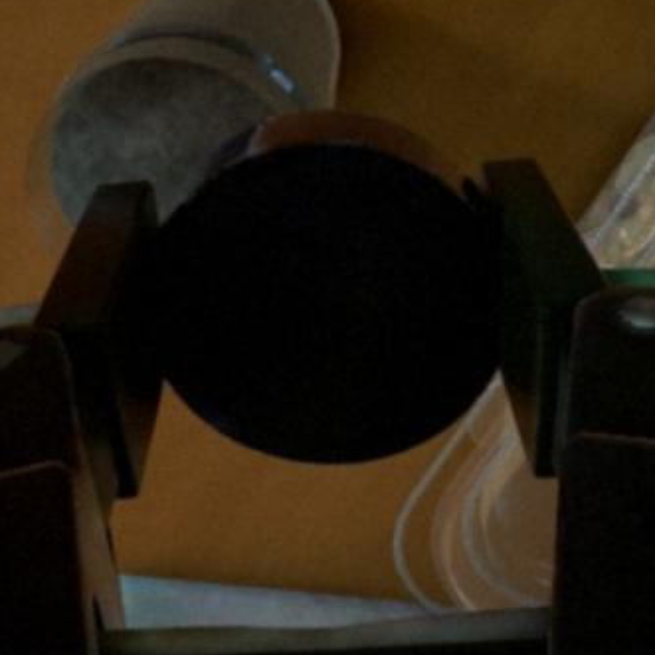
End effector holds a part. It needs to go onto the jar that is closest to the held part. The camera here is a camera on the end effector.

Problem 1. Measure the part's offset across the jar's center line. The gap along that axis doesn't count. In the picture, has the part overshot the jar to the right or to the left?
It has overshot to the right.
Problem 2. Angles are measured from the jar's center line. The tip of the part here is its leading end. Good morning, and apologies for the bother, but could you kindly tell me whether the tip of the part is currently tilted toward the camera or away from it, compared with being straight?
Toward
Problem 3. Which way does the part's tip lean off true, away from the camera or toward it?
Toward
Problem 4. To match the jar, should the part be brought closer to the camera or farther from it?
Closer
